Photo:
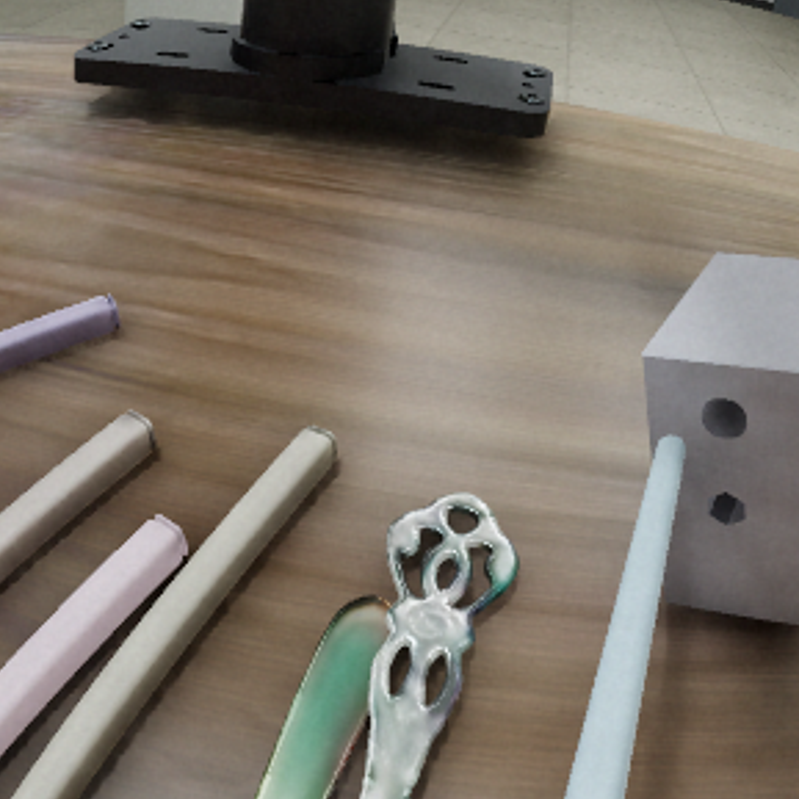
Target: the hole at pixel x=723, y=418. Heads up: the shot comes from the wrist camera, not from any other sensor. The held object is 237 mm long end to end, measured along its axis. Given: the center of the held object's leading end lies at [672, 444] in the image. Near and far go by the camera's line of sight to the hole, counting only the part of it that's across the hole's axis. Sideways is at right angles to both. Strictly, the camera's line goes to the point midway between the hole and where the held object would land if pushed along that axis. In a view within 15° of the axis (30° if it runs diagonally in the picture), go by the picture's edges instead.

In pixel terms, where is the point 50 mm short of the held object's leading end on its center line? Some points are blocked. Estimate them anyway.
[612, 715]
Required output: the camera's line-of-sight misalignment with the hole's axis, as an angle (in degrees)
36 deg
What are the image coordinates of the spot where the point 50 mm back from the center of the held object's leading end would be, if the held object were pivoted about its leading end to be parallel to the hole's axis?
[525, 707]
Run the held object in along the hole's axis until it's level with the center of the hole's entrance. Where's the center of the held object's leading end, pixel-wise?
[681, 427]
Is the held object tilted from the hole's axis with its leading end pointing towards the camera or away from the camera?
away
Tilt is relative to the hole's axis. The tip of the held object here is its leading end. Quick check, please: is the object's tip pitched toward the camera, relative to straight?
No
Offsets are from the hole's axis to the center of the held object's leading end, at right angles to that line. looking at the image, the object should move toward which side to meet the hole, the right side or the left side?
the right side
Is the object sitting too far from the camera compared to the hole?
Yes
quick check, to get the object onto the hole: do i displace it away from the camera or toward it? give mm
toward the camera, 5.2 mm
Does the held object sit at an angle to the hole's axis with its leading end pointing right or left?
left
